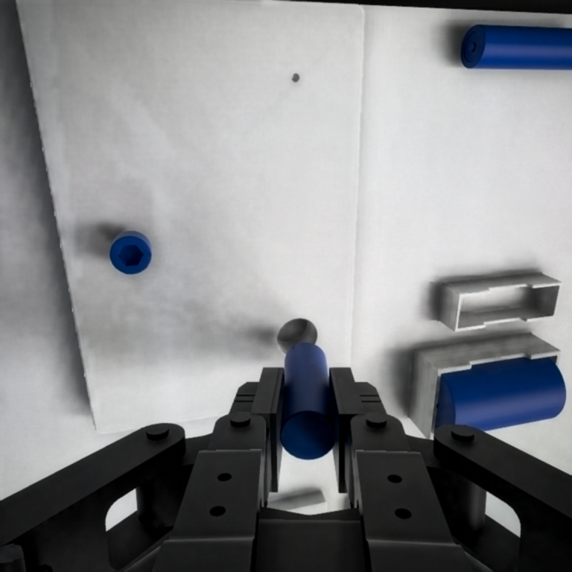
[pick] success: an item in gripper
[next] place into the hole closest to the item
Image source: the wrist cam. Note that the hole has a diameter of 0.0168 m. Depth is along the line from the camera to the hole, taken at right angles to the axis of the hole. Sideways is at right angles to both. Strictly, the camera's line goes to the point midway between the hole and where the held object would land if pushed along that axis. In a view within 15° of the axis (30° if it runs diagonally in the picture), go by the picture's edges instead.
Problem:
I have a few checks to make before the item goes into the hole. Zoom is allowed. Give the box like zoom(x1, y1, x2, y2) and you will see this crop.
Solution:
zoom(220, 250, 430, 460)
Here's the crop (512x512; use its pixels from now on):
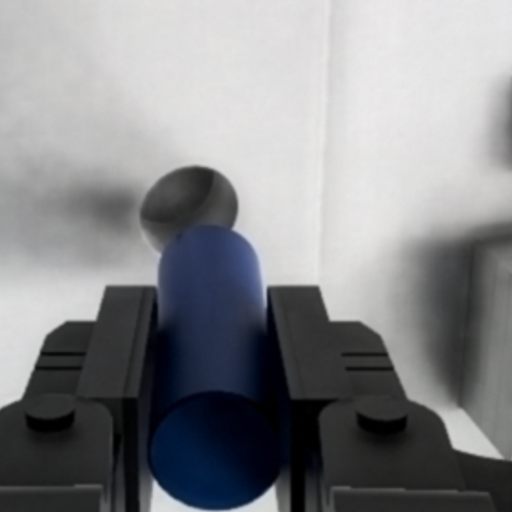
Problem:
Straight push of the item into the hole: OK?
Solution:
No. Tilt the item's rear end 12° right and 11° farther from the camera, pivoting on its leading end. Move the item 2 mm right and 4 mm closer to the camera. Then slide it straight in.
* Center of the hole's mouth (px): (189, 213)
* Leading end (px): (209, 271)
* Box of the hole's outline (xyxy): [140, 166, 237, 258]
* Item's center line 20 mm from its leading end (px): (211, 332)
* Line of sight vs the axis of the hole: 31°
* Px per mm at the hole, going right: 6.0
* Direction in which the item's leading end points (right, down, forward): [0.03, -0.28, 0.96]
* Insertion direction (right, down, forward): [-0.25, -0.33, 0.91]
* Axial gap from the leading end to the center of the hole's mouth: 12 mm
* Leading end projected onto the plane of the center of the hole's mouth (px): (188, 236)
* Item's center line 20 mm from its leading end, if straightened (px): (249, 338)
